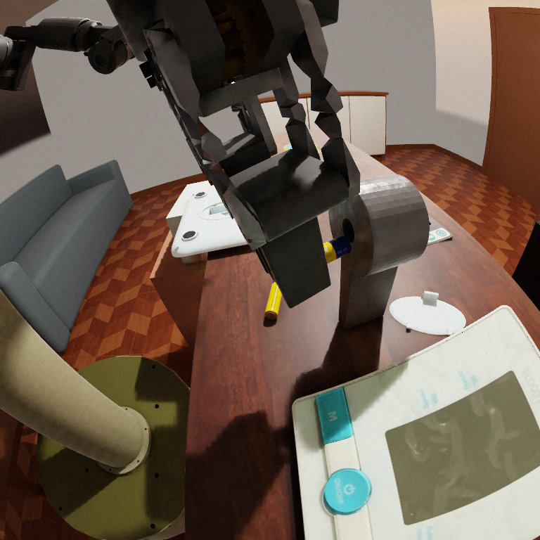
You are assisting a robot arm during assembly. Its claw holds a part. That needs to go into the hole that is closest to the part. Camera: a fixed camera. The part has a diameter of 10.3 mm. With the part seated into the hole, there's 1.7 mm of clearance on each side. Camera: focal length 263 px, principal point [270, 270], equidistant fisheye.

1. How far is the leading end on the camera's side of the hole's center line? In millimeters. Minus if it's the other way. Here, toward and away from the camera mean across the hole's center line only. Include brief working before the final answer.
Leading end at [348, 242], hole at [348, 230]
Gap along the axis ≈ 2.9 mm
Pushed straight in, it lands at [353, 241]
Its miss has a component of 2.0 px toward the camera
Scale that way ≈ 0.77 px/mm
Offset = 2.0 / 0.77 = 2.6 mm
Answer: 2.6
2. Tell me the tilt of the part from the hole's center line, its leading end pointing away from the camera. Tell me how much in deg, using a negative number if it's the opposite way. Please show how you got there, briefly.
Leading end at [348, 242]
10 mm back along its center line: [332, 250]
If it were straight, that would be at [331, 247]
The difference has a component of 0.2 px toward the camera
At about 0.66 px/mm, that's 0.2 / 0.66 = 0.3 mm
Its back end leans asin(0.3 / 10) = 2° that way, so its leading end points away from the camera
Answer: 2
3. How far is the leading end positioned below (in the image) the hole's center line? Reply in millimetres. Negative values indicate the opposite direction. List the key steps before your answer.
Leading end at [348, 242], hole at [348, 230]
Gap along the axis ≈ 2.9 mm
Pushed straight in, it lands at [353, 241]
Its miss has a component of 11.9 px down in the image
Scale that way ≈ 1.85 px/mm
Offset = 11.9 / 1.85 = 6.4 mm
Answer: 6.4
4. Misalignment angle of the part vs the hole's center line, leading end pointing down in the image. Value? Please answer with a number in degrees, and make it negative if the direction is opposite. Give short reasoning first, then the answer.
Leading end at [348, 242]
10 mm back along its center line: [332, 250]
If it were straight, that would be at [331, 247]
The difference has a component of 3.2 px down in the image
At about 1.92 px/mm, that's 3.2 / 1.92 = 1.7 mm
Its back end leans asin(1.7 / 10) = 10° that way, so its leading end points up in the image
Answer: -10
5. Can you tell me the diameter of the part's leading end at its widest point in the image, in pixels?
18 px
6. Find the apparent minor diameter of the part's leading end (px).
8 px
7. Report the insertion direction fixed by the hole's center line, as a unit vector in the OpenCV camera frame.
[0.96, -0.26, 0.11]
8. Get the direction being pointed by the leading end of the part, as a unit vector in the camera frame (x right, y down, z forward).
[0.90, -0.42, 0.13]
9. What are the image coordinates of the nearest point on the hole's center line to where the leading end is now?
[343, 231]
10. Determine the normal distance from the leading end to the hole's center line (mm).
6.9 mm
